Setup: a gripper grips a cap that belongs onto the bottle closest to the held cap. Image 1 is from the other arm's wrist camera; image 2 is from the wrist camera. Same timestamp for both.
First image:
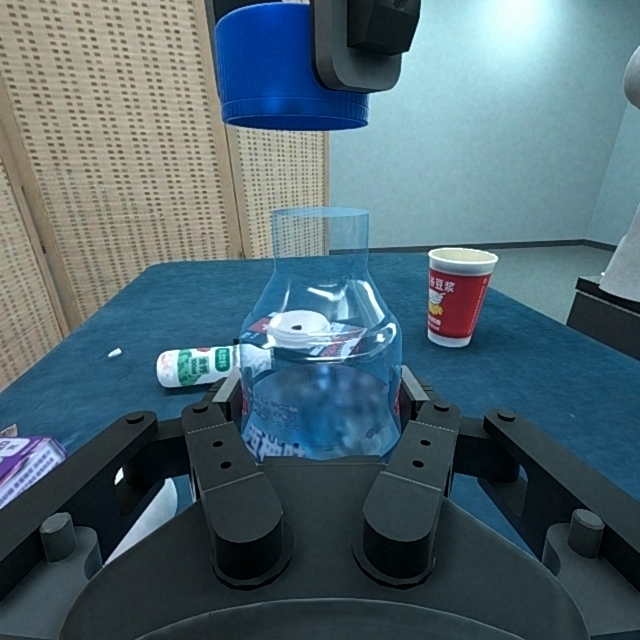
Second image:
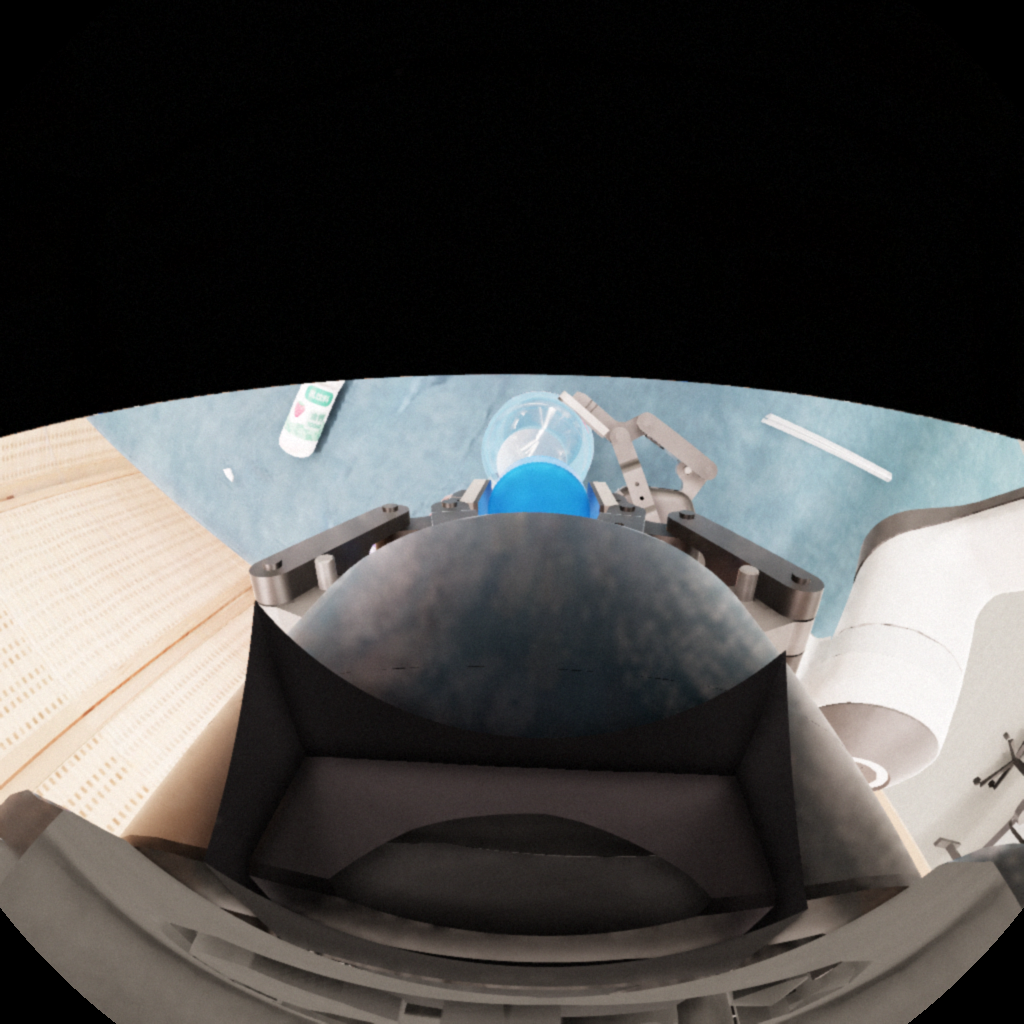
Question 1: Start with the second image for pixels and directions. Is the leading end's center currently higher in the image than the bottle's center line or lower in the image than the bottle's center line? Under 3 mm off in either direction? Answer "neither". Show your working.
Leading end at [539, 502], bottle at [531, 463]
Gap along the axis ≈ 24.6 mm
Pushed straight on, it lands at [541, 490]
Its miss has a component of 26.5 px down in the image
Scale that way ≈ 2.06 px/mm
Offset = 26.5 / 2.06 = 12.9 mm
Answer: Lower
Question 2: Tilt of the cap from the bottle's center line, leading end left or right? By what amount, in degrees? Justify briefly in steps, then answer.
Leading end at [539, 502]
10 mm back along its center line: [539, 508]
If it were straight, that would be at [538, 508]
The difference has a component of 0.6 px right
At about 2.47 px/mm, that's 0.6 / 2.47 = 0.2 mm
Its back end leans asin(0.2 / 10) = 1° that way, so its leading end points left
Answer: Left, 1 degree
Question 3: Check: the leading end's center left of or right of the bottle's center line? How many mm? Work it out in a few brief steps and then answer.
Leading end at [539, 502], bottle at [531, 463]
Gap along the axis ≈ 24.6 mm
Pushed straight on, it lands at [541, 490]
Its miss has a component of 9.8 px right
Scale that way ≈ 2.09 px/mm
Offset = 9.8 / 2.09 = 4.7 mm
Answer: Right, 4.7 mm
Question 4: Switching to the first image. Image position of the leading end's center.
[296, 124]
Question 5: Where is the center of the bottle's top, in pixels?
[320, 210]
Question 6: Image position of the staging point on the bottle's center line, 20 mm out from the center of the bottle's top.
[320, 145]
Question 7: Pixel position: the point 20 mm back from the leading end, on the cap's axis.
[294, 35]
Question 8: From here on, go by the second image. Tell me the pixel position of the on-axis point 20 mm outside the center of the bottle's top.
[529, 470]
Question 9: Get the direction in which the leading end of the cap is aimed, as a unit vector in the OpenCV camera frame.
[0.07, -0.25, 0.97]
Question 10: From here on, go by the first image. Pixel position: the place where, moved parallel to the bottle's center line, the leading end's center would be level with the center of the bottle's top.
[299, 215]
